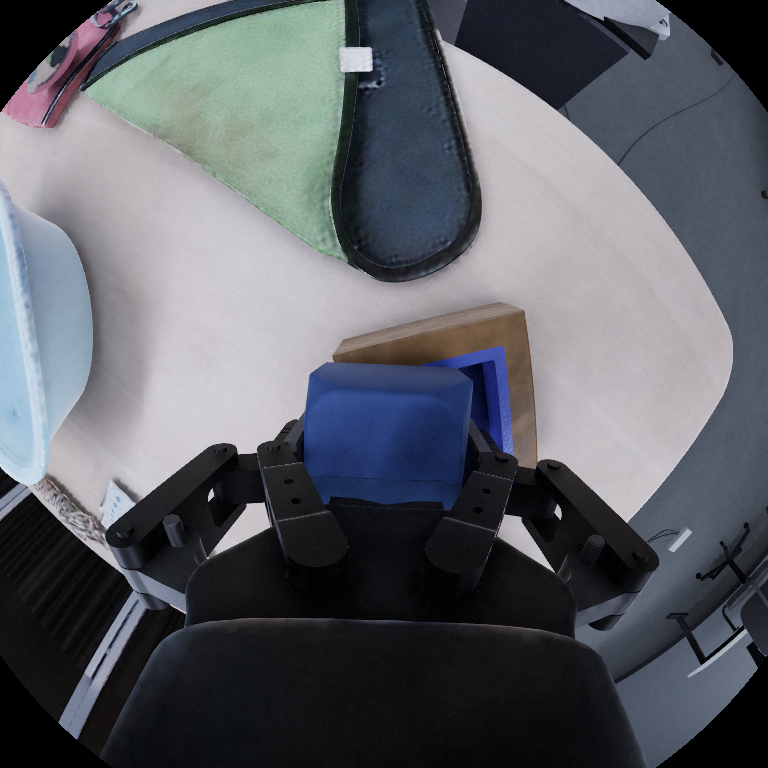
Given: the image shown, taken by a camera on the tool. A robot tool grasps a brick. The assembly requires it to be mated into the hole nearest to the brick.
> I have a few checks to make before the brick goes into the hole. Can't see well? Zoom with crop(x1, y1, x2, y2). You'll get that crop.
crop(180, 160, 640, 620)
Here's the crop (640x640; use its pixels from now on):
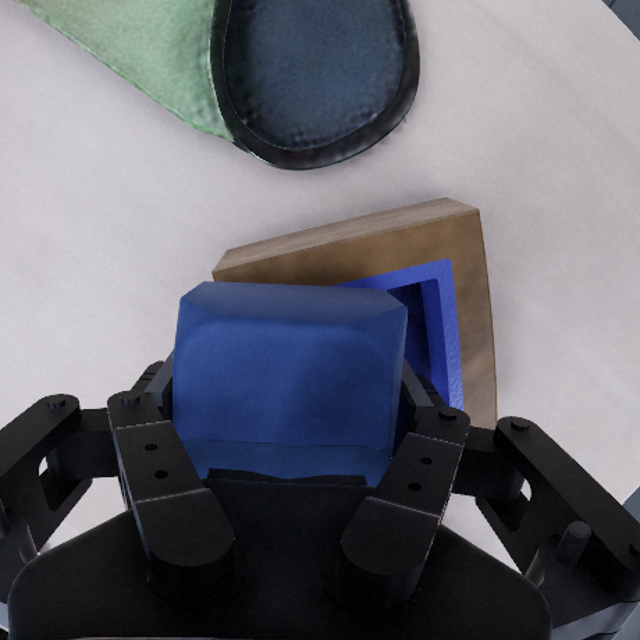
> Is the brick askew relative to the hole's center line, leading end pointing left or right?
Left
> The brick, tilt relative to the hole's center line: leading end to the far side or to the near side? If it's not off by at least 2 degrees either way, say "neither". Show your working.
Leading end at (289, 375)
50 mm back along its center line: (288, 439)
If it were straight, that would be at (286, 463)
The difference has a component of 21.5 px to the near side
At about 2.99 px/mm, that's 21.5 / 2.99 = 7.2 mm
Its tail end leans asin(7.2 / 50) = 8° that way, so its leading end points to the far side
Answer: Far side
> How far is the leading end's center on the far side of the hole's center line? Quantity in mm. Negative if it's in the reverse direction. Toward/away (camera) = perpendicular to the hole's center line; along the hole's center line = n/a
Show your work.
Leading end at (289, 375), hole at (367, 379)
Gap along the axis ≈ 8.0 mm
Pushed straight in, it lands at (289, 365)
Its miss has a component of 24.5 px to the near side
Scale that way ≈ 2.3 px/mm
Offset = 24.5 / 2.3 = 10.7 mm
Answer: -10.7
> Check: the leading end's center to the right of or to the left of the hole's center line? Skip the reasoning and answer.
Left
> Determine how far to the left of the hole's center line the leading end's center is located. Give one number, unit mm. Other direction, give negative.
+28.7
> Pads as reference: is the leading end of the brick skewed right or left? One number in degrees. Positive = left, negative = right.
0
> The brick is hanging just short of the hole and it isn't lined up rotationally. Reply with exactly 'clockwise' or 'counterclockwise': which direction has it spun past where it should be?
clockwise
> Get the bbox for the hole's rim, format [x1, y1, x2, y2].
[260, 277, 454, 461]
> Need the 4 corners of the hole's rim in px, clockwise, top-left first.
(260, 319), (437, 277), (454, 427), (304, 461)
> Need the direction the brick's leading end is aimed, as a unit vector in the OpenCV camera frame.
[0.02, -0.20, 0.98]
